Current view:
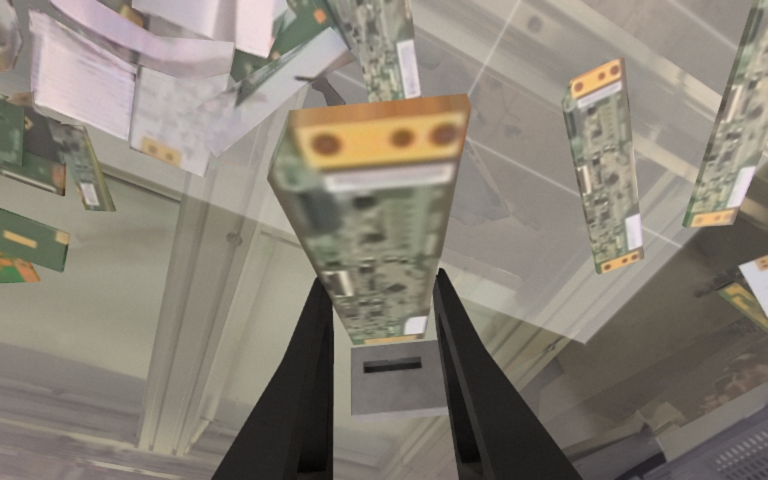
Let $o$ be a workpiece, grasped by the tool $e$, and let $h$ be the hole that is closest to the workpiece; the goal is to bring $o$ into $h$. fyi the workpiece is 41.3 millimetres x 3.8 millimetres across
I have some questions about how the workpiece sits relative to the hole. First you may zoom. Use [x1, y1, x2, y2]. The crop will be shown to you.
[160, 80, 530, 450]
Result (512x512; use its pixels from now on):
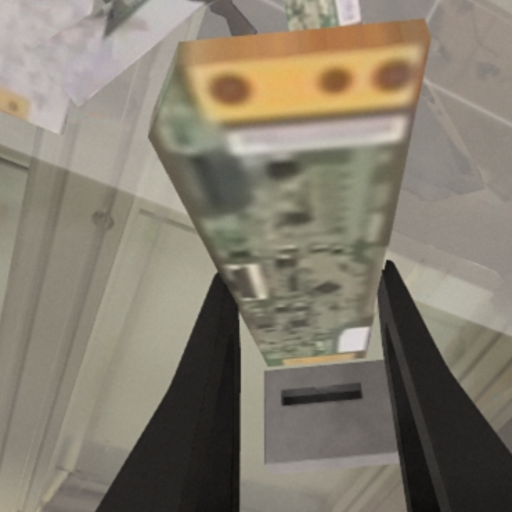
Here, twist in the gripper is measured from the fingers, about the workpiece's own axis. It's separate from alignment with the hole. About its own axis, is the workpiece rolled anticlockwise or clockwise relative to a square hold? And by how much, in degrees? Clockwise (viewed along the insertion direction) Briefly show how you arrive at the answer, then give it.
Across its leading end, its midline runs from (267, 362) to (365, 353)
Square in the fingers, that would run from (267, 361) to (365, 354)
So it's rolled about 1° anticlockwise
So: 1 degree anticlockwise
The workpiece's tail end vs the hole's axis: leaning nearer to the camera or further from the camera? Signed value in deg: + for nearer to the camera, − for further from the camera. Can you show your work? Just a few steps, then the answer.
If it were straight, the workpiece would be seen about 21° from end-on
It's seen about 14° from end-on
Its tail end leans 21 - 14 = 7° nearer to the camera, so its leading end points further from the camera
So: 7
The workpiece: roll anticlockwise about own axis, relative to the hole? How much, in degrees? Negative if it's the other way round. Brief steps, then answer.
Across its leading end, its midline runs from (267, 362) to (365, 353)
Matched to the hole, that would run from (267, 362) to (365, 353)
So it's rolled about 0°
So: 0
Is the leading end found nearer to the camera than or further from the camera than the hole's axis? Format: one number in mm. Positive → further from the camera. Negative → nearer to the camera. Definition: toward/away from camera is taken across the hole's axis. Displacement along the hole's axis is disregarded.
-10.8
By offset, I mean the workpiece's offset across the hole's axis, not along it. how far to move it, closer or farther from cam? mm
farther, 10.8 mm
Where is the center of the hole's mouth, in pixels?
(321, 394)
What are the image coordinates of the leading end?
(316, 358)
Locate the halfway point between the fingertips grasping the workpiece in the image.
(304, 273)
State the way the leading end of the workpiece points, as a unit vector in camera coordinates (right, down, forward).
[0.05, 0.50, 0.86]
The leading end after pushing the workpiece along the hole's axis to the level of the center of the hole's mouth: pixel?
(324, 413)
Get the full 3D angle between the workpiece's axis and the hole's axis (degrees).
8
